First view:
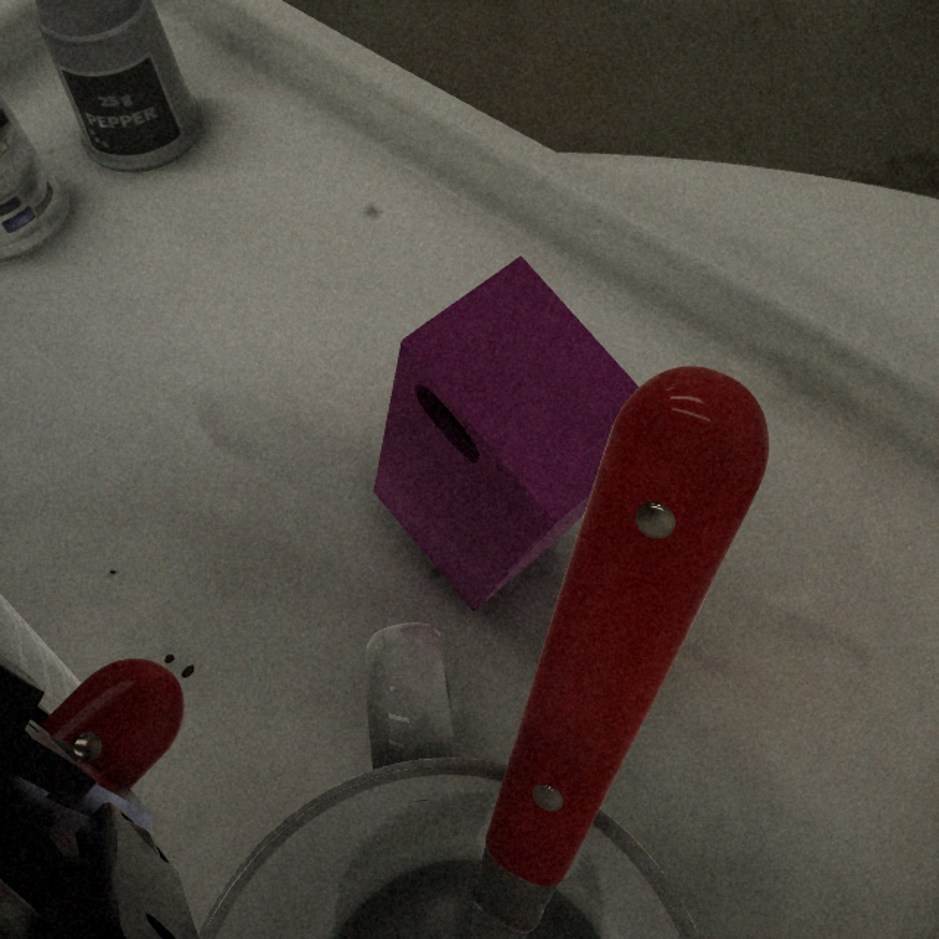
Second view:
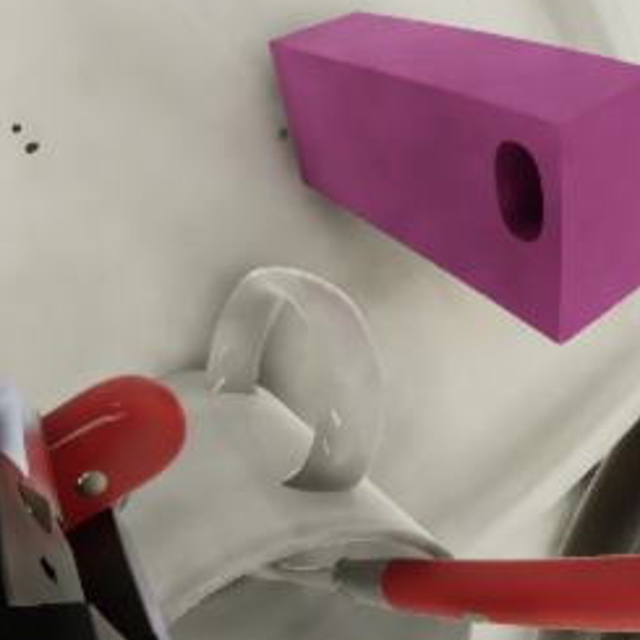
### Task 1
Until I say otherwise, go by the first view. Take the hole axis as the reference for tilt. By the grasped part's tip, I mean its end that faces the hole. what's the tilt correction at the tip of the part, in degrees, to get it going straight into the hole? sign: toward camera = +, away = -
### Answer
+5°

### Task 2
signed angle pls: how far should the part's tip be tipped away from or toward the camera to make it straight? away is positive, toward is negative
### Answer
-5°

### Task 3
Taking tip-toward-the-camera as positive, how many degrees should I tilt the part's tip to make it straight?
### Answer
5 degrees

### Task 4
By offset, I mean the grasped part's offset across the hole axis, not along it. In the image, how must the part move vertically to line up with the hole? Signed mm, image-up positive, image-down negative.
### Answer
+5.5 mm

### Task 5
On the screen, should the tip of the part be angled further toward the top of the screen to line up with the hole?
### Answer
No

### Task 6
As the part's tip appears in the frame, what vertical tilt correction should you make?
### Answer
Tip tilted down

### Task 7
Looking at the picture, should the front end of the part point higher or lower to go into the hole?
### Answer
lower

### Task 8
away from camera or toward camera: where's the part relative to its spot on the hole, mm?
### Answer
toward camera, 1.4 mm

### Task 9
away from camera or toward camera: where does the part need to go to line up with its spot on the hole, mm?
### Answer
away from camera, 1.4 mm

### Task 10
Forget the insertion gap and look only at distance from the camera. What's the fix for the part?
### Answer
Move it away from the camera.
